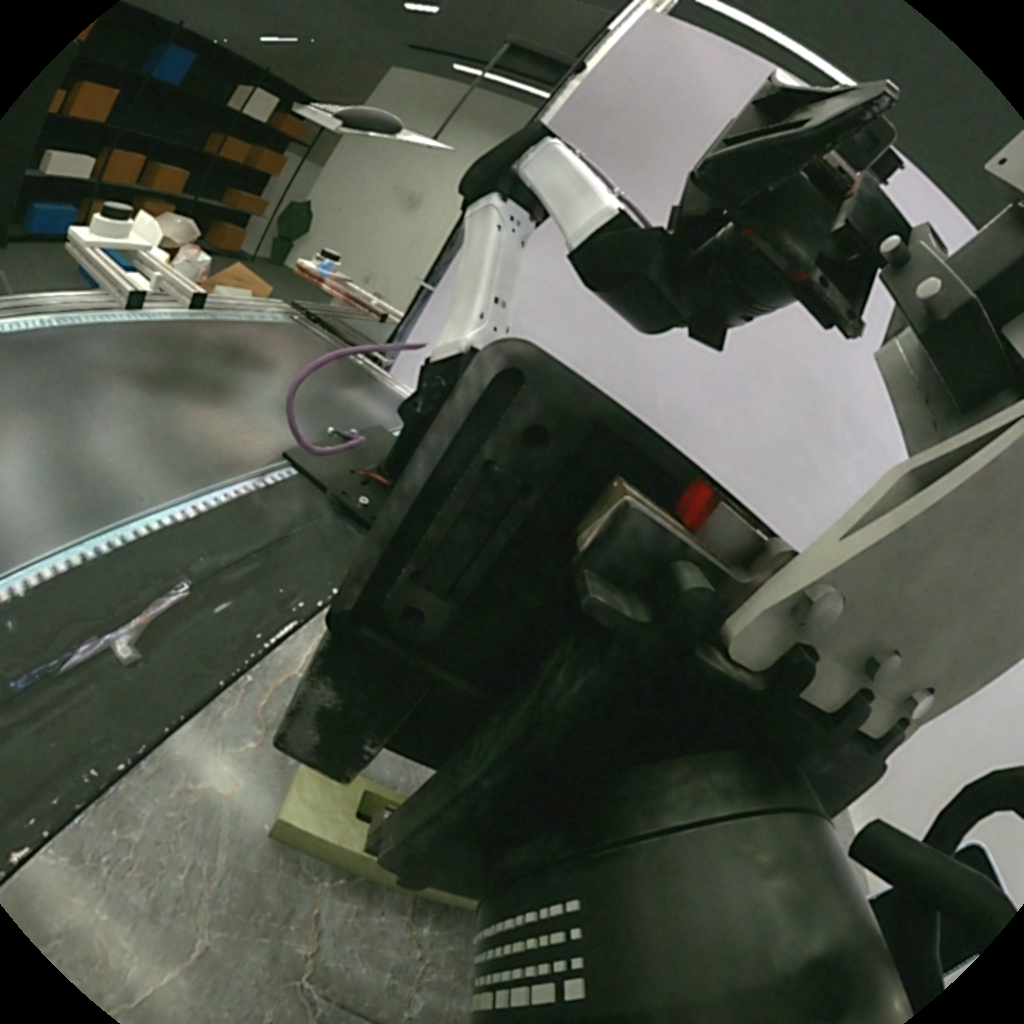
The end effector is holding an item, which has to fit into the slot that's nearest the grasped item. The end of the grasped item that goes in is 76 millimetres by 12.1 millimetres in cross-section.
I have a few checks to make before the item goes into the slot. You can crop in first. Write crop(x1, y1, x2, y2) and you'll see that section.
crop(260, 640, 560, 940)
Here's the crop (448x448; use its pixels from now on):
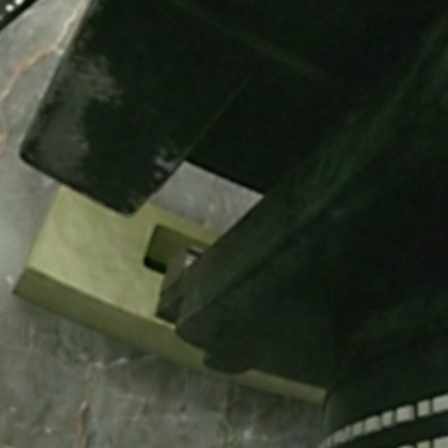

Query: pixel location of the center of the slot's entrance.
(271, 290)

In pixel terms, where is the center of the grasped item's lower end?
(264, 183)

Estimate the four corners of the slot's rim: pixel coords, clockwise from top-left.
(155, 221), (384, 302), (381, 344), (140, 265)

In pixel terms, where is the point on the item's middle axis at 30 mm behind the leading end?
(313, 126)

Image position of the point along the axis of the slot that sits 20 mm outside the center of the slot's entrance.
(300, 272)

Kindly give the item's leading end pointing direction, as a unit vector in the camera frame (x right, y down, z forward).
[-0.54, 0.81, 0.24]

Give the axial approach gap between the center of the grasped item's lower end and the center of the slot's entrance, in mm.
21 mm

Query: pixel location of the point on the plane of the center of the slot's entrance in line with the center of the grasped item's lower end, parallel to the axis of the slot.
(236, 207)

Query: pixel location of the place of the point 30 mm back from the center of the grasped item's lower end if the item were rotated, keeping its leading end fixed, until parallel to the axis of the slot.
(311, 139)

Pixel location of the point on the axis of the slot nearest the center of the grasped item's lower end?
(302, 271)

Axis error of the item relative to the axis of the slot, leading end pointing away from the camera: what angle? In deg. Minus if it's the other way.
-8

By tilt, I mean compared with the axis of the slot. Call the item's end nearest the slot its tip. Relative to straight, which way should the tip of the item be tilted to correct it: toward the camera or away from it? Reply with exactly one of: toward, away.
away

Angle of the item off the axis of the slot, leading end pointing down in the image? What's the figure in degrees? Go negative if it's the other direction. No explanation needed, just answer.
5

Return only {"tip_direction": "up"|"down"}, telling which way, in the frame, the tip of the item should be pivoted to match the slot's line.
{"tip_direction": "up"}

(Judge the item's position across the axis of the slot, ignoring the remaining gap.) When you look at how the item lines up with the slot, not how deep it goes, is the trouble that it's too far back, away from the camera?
Yes

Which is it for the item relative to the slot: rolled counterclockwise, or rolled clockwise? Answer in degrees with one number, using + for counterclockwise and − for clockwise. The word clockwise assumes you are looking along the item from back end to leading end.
0
